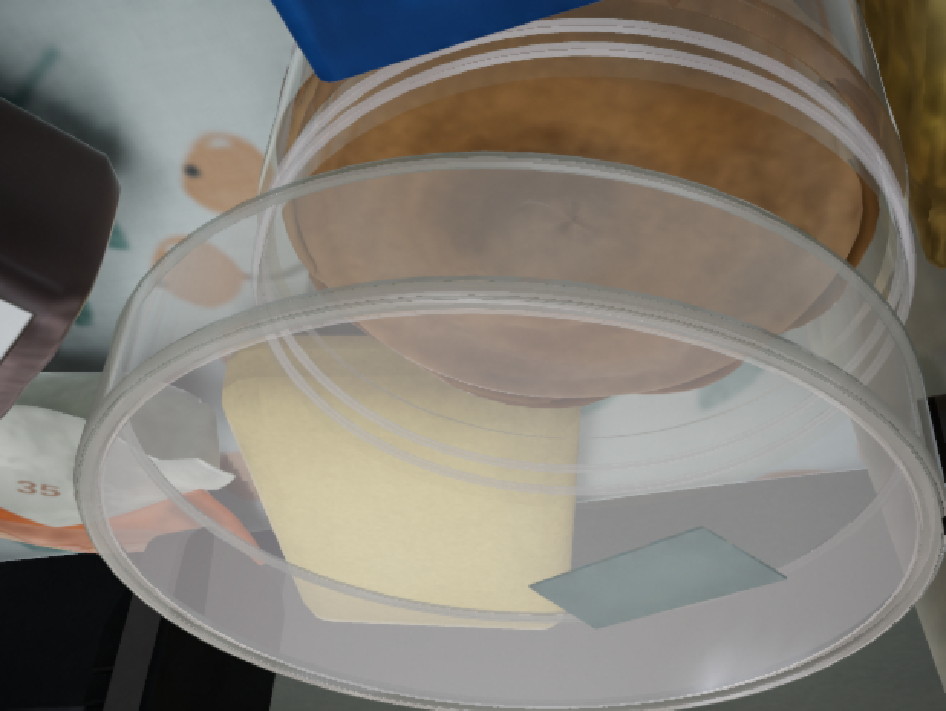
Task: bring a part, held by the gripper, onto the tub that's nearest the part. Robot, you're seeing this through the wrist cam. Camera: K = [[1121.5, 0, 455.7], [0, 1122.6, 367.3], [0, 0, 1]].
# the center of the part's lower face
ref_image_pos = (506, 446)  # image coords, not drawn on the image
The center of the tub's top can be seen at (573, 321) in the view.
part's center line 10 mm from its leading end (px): (501, 528)
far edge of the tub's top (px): (563, 497)
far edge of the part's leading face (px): (509, 614)
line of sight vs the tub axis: 49°
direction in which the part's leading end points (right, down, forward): [0.07, -0.80, 0.60]
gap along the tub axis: 24 mm
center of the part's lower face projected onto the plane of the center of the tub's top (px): (514, 280)
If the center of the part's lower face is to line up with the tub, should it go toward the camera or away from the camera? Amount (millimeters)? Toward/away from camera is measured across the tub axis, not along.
7 mm away
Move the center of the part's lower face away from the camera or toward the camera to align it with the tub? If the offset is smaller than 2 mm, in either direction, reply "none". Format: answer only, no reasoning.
away
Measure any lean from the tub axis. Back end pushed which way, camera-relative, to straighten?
Toward the camera.
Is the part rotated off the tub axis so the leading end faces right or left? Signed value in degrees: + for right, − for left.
0
